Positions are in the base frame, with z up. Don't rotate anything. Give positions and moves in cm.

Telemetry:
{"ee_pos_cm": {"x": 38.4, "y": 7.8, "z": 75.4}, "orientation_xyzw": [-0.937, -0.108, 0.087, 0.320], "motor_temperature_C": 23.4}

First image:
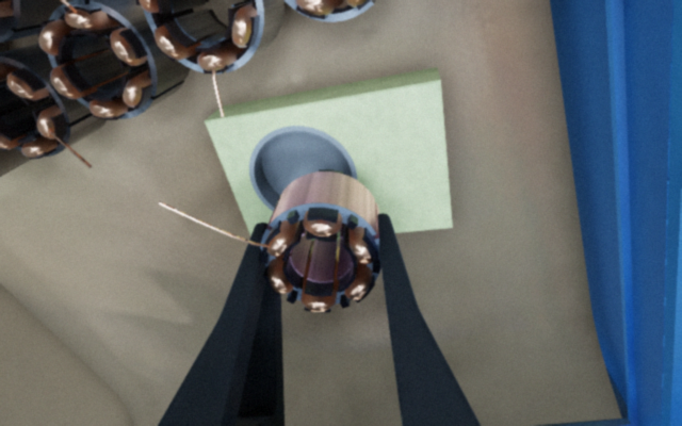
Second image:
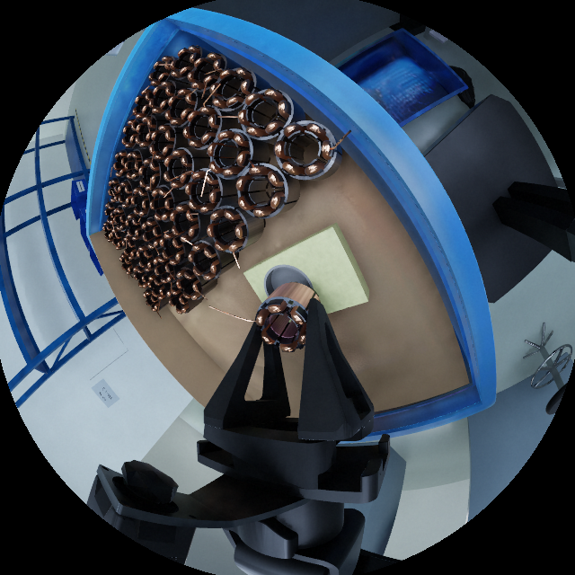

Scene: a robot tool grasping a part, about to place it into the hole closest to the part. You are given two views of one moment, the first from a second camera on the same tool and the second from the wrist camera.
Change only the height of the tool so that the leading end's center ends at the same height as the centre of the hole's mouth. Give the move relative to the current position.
{"x": 0.0, "y": 0.0, "z": -1.5}
